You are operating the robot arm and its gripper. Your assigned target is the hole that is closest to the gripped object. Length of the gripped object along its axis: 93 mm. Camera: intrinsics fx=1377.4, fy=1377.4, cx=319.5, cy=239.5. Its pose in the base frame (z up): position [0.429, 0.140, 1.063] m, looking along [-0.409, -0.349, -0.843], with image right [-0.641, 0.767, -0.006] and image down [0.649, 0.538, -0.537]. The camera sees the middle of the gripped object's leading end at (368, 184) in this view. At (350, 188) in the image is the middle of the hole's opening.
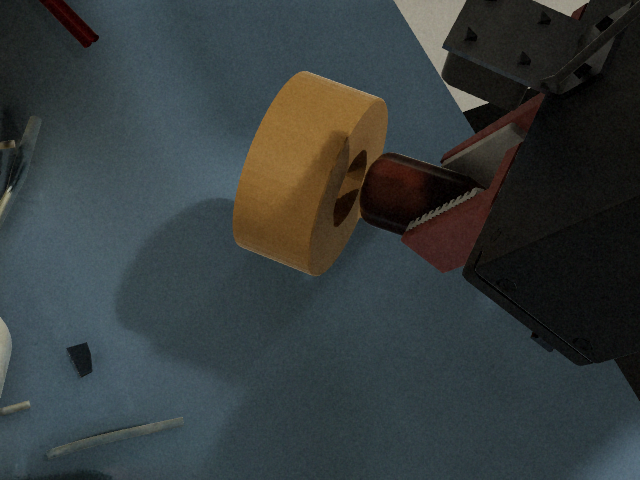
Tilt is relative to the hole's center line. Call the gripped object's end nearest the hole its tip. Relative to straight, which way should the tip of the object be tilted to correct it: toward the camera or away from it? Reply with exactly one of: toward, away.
toward
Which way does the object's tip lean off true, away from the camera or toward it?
Away
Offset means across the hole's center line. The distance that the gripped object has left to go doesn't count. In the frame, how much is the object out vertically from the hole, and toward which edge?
3.6 mm, toward the top edge
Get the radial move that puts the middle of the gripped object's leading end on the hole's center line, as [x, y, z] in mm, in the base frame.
[0.8, 0.2, -5.4]
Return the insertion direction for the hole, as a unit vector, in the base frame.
[0.25, -0.97, 0.00]
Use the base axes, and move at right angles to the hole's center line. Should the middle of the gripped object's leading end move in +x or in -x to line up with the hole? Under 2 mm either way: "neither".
neither
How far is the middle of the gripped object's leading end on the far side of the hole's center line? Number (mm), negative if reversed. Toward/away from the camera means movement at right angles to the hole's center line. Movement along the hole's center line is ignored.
-4.1
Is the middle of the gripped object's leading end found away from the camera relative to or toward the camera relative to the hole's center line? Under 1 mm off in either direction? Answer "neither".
Toward
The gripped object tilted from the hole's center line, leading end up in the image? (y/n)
No
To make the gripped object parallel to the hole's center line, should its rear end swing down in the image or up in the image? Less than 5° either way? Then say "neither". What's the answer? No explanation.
neither
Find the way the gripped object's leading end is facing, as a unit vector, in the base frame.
[0.26, -0.96, -0.08]
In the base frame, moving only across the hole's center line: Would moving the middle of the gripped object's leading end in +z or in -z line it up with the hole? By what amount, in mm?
-z, 5.4 mm
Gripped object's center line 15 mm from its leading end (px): (409, 197)
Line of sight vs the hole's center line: 77°
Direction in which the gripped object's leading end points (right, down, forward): [-0.90, -0.31, 0.30]
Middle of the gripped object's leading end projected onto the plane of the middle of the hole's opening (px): (351, 177)
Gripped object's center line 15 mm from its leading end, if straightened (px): (409, 199)
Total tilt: 4°
